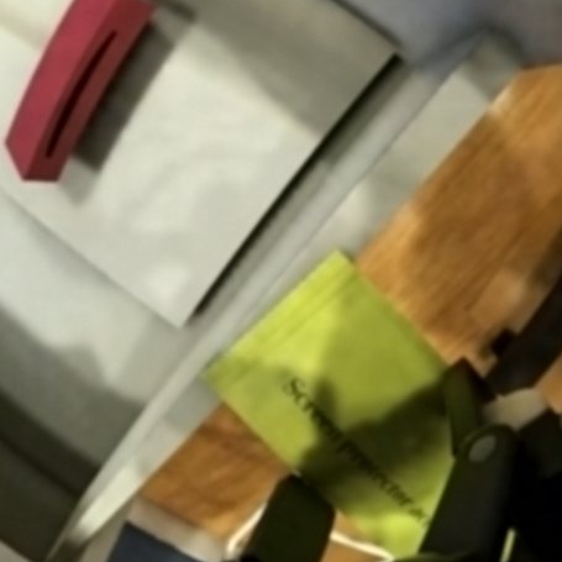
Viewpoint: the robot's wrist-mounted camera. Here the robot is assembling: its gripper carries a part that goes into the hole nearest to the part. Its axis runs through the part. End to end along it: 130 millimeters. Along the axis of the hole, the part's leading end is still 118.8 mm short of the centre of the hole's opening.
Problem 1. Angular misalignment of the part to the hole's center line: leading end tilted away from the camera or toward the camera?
Toward
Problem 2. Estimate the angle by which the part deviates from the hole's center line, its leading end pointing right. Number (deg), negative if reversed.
-3
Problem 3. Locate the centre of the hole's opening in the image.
(75, 96)
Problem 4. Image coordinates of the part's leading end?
(258, 320)
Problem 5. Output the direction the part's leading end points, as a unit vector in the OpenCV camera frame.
[-0.69, -0.73, -0.01]
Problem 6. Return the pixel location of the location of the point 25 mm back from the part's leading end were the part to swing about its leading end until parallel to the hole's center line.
(321, 391)
